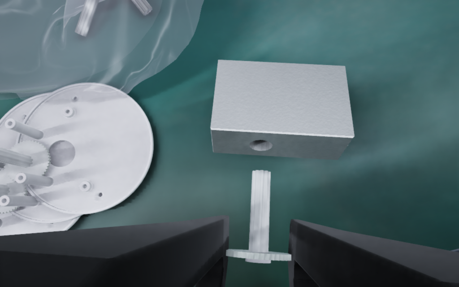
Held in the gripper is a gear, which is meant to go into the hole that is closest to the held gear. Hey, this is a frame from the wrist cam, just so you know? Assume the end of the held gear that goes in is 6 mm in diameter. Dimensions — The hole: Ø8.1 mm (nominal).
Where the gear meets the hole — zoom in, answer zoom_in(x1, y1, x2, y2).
zoom_in(180, 90, 360, 270)
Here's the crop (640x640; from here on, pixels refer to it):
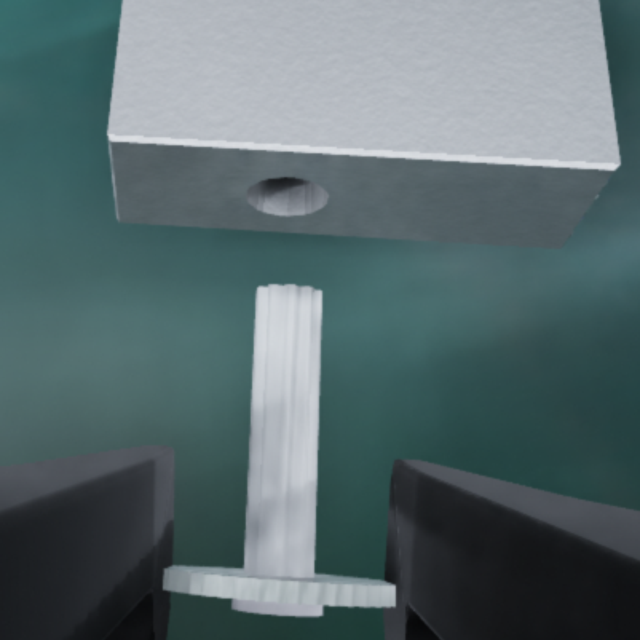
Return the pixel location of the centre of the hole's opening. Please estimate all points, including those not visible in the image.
[286, 197]
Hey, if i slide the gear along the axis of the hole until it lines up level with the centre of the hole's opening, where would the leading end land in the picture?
[292, 175]
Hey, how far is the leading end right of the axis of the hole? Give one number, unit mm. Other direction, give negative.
0.4
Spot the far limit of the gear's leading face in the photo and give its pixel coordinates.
[289, 297]
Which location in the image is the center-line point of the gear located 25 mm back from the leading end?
[278, 582]
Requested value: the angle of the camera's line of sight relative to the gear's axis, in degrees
78 degrees
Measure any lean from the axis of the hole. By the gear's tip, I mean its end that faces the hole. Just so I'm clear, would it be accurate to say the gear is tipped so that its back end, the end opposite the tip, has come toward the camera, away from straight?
No
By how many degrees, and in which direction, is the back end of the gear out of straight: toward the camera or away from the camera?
12°, away from the camera
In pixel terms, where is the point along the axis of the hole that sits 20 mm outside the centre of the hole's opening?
[281, 391]
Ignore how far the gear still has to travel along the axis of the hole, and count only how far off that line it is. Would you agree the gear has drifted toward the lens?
Yes
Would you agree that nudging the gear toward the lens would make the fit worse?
Yes
